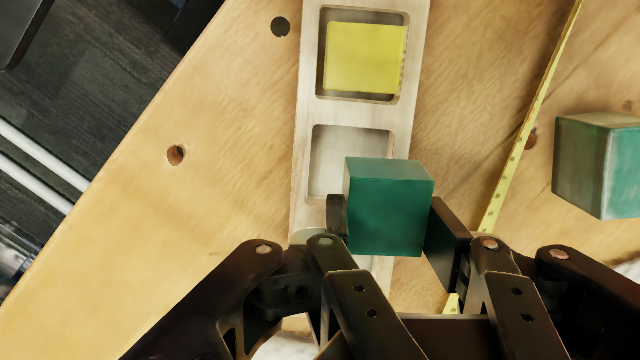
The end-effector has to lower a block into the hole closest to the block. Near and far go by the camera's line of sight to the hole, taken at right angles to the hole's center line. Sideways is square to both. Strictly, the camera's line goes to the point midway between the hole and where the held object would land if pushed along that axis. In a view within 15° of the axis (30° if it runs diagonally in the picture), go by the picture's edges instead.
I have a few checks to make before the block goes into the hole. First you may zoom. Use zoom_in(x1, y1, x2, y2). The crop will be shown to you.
zoom_in(260, 50, 490, 280)
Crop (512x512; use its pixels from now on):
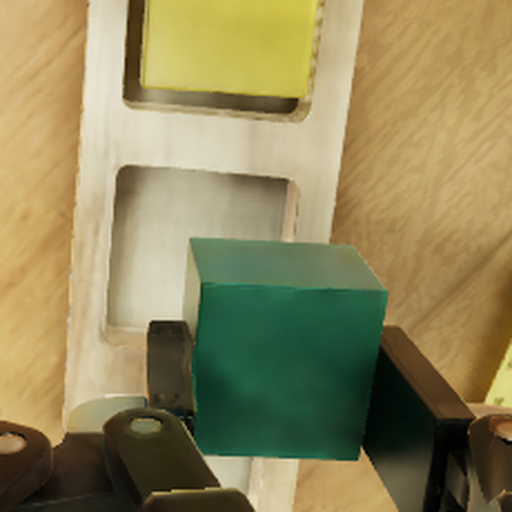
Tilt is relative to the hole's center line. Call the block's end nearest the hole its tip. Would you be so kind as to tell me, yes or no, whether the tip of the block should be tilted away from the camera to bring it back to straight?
Yes
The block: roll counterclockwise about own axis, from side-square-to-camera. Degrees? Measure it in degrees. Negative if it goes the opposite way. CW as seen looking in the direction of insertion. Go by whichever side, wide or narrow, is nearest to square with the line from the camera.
-26
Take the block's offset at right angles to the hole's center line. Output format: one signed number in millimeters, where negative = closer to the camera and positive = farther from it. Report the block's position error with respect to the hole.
11.3
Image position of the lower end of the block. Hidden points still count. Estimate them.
(261, 320)
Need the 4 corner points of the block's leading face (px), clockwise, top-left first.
(188, 235), (354, 243), (329, 398), (174, 392)
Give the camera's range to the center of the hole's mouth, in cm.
19.1 cm
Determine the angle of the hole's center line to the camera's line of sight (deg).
15
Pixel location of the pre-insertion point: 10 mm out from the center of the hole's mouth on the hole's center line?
(202, 276)
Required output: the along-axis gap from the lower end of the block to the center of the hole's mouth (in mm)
14.3
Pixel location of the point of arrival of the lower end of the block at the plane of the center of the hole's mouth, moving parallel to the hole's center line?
(252, 299)
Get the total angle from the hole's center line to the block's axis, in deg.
7
